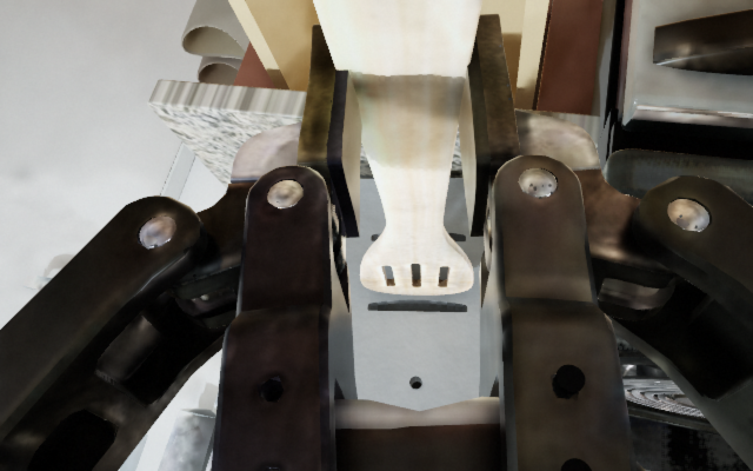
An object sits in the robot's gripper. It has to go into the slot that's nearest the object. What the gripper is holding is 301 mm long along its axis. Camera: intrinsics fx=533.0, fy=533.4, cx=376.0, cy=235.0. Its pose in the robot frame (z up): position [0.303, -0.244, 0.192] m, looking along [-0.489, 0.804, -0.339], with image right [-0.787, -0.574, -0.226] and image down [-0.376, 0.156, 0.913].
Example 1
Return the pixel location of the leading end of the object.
(417, 292)
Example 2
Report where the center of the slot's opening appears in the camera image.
(417, 305)
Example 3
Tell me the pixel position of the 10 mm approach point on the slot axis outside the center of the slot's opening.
(416, 301)
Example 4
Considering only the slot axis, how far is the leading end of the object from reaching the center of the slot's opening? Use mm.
Hard to tell when looking along the axis: about 0 to 10 mm. A look from the side would settle it.
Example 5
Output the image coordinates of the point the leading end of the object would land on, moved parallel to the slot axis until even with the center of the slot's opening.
(417, 292)
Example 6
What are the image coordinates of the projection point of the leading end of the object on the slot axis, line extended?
(416, 305)
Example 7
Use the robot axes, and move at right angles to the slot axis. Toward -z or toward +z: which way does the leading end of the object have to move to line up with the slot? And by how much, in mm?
+z, 7.4 mm
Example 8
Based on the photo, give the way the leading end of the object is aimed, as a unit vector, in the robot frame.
[-0.64, 0.77, -0.08]
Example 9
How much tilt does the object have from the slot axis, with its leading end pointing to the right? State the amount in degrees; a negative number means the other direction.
-1
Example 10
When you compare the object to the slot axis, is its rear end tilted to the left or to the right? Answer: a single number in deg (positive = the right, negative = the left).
1
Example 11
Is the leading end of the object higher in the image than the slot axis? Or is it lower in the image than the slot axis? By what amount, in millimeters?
higher, 7.5 mm
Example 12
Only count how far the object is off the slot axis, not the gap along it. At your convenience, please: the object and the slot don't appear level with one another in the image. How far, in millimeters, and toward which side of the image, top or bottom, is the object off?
Toward the top, 7.5 mm
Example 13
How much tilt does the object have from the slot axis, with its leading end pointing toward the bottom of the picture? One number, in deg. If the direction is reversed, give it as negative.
-5
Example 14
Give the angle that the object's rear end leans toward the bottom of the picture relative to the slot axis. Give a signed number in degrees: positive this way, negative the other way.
5
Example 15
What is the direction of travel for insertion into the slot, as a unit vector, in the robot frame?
[-0.67, 0.74, 0.00]
